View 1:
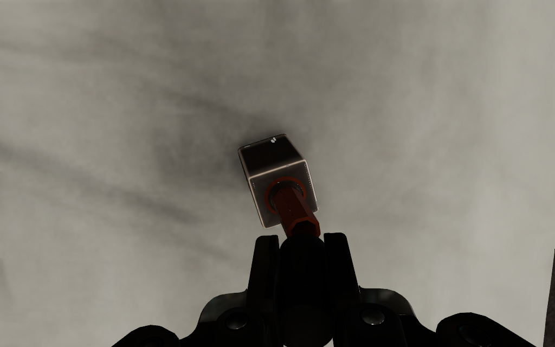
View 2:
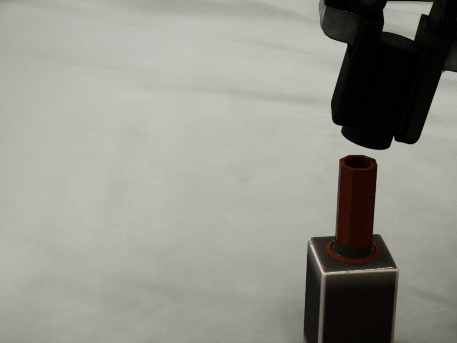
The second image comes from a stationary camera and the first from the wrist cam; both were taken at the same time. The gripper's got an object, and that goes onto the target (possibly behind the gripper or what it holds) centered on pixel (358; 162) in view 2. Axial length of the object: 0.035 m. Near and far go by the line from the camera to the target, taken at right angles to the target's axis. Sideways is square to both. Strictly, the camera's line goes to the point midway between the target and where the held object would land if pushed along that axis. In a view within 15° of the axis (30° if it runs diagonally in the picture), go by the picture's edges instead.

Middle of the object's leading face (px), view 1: (303, 253)
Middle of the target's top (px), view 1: (304, 232)
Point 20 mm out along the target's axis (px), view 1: (319, 262)
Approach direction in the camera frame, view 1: [-0.19, -0.34, 0.92]
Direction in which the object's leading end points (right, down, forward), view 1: [0.05, -0.41, 0.91]
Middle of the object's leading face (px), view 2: (365, 138)
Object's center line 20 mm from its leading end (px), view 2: (383, 83)
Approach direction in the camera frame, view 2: [-0.02, 0.91, 0.42]
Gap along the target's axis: 6.6 mm
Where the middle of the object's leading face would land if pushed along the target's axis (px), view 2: (364, 157)
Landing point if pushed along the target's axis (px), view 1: (299, 243)
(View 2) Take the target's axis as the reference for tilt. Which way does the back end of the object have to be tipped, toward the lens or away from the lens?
Toward the lens
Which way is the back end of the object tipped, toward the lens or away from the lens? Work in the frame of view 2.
Away from the lens
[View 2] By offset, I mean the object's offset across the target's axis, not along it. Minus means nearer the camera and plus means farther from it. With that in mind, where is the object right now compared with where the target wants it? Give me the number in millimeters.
+4.5 mm
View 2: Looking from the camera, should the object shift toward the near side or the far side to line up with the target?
Near side
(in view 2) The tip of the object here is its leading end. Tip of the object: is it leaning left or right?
Left.
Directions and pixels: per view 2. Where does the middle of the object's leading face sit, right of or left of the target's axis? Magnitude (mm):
1.8 mm right
